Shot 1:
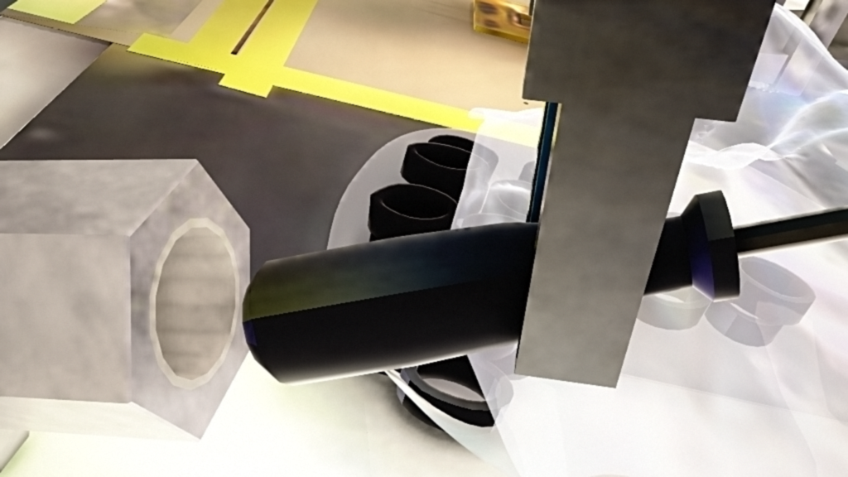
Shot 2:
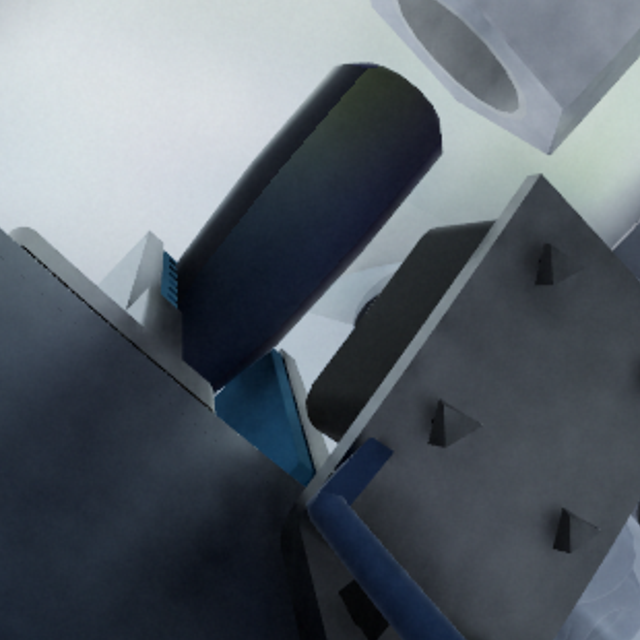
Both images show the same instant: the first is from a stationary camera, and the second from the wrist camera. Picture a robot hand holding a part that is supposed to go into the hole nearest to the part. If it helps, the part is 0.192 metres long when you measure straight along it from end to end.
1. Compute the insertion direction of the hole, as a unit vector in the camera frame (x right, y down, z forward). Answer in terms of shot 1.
[-0.98, -0.01, 0.19]

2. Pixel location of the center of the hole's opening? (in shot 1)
(199, 301)

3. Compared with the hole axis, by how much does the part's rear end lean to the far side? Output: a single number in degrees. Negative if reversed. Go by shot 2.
-12

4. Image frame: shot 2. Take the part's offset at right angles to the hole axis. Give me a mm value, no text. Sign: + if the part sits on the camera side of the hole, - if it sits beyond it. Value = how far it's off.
-5

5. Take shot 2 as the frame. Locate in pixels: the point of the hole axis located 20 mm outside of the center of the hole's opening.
(387, 124)

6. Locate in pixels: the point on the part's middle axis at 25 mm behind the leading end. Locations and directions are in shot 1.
(380, 303)

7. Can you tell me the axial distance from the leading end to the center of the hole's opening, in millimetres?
14

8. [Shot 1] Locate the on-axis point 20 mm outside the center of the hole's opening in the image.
(292, 304)

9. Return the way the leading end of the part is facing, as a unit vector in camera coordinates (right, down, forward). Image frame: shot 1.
[-0.94, 0.19, 0.29]

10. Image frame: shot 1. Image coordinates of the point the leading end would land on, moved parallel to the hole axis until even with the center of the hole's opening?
(204, 321)

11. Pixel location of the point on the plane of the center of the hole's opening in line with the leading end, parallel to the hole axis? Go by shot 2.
(447, 51)

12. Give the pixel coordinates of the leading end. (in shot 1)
(267, 323)

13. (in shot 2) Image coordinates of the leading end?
(400, 100)

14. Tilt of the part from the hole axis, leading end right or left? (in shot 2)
Left

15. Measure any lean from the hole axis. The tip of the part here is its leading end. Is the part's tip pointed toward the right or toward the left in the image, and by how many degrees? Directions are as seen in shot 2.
Toward the left, 4°

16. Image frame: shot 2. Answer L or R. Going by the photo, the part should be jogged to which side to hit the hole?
R

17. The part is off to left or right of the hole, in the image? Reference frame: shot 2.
Left

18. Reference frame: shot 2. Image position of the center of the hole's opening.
(457, 52)
